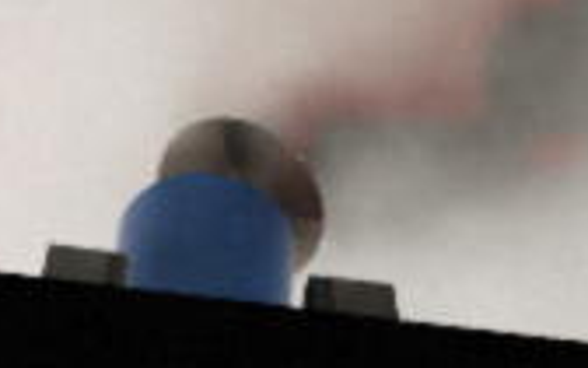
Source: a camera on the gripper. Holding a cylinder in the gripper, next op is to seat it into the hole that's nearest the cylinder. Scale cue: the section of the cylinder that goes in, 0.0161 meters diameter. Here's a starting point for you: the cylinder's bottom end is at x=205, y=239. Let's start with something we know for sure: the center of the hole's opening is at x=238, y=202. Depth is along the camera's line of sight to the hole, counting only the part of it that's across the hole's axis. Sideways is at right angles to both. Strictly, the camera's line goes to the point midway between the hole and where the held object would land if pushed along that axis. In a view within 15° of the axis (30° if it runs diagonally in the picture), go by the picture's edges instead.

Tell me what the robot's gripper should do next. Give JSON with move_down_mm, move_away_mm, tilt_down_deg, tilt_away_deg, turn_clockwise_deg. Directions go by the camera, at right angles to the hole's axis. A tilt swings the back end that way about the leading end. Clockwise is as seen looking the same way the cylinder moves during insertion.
{"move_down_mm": -0.3, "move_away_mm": -0.2, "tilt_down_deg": -24, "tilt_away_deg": 6, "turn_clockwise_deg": 0}
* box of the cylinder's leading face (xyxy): [118, 169, 294, 306]
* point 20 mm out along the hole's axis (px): x=136, y=303
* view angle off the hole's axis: 38°
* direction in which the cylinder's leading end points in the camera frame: [0.11, -0.64, 0.76]
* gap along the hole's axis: 7.0 mm
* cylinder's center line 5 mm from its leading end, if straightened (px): x=180, y=264
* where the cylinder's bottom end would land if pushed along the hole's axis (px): x=239, y=206
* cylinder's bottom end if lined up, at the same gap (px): x=204, y=235
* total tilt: 25°
